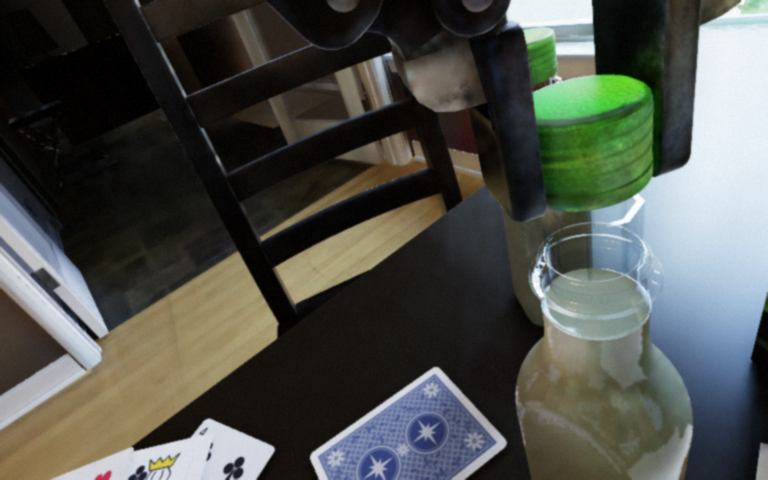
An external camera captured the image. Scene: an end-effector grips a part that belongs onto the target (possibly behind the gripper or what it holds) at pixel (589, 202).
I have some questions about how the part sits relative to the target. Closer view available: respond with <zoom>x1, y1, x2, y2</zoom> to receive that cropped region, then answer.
<zoom>480, 20, 700, 240</zoom>
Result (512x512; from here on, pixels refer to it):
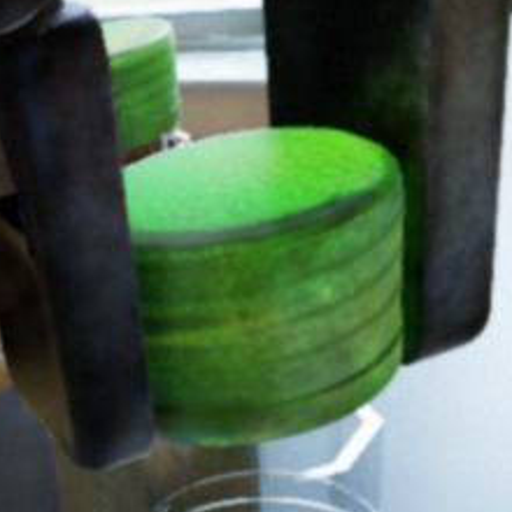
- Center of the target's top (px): (255, 425)
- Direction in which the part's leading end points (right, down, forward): [0.30, 0.78, 0.54]
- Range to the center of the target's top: 10.7 cm
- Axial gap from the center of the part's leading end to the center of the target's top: 5.5 mm
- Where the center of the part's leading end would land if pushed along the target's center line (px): (240, 417)
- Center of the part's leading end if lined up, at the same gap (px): (253, 374)

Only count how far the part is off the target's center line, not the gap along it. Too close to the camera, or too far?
Too far.

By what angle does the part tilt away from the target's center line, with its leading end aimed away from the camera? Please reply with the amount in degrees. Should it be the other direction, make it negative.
0
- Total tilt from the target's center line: 1°
